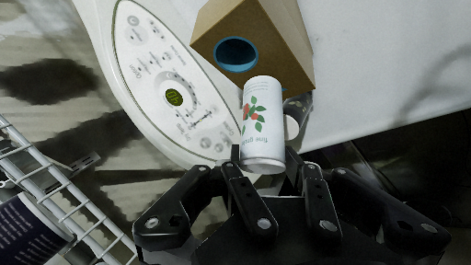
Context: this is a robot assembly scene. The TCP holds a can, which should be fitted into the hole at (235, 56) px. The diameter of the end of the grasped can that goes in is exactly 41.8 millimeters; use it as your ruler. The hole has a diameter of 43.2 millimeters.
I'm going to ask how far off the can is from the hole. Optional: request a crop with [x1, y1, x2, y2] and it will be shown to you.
[150, 0, 340, 190]
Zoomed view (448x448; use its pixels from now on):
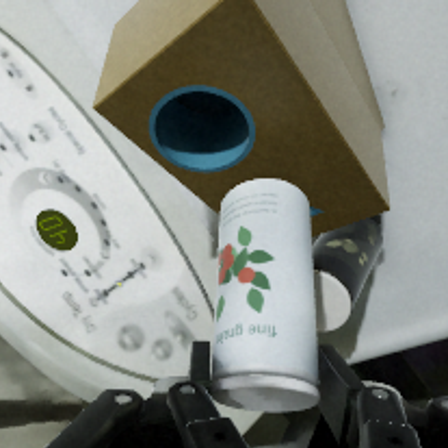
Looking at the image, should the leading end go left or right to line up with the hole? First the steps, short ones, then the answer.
Leading end at (264, 207), hole at (201, 134)
Gap along the axis ≈ 23.3 mm
Pushed straight in, it lands at (265, 169)
Its miss has a component of 66.1 px right
Scale that way ≈ 2.11 px/mm
Offset = 66.1 / 2.11 = 31.3 mm
=> left
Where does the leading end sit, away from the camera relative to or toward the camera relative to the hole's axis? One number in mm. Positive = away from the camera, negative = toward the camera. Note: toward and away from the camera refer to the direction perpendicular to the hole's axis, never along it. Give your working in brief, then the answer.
Leading end at (264, 207), hole at (201, 134)
Gap along the axis ≈ 23.3 mm
Pushed straight in, it lands at (265, 169)
Its miss has a component of 32.0 px away from the camera
Scale that way ≈ 1.61 px/mm
Offset = 32.0 / 1.61 = 19.9 mm
=> +19.9
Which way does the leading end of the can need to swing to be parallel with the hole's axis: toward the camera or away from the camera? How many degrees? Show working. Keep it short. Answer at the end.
Leading end at (264, 207)
50 mm back along its center line: (262, 303)
If it were straight, that would be at (261, 303)
The difference has a component of 0.1 px toward the camera
At about 1.07 px/mm, that's 0.1 / 1.07 = 0.1 mm
Its tail end leans asin(0.1 / 50) = 0° that way
=> 0°
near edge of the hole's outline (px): (200, 91)
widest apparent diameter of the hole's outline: 95 px
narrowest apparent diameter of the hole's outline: 76 px
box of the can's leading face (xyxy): [221, 177, 308, 232]
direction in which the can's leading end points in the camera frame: [0.08, -0.91, 0.41]
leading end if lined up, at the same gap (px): (197, 173)
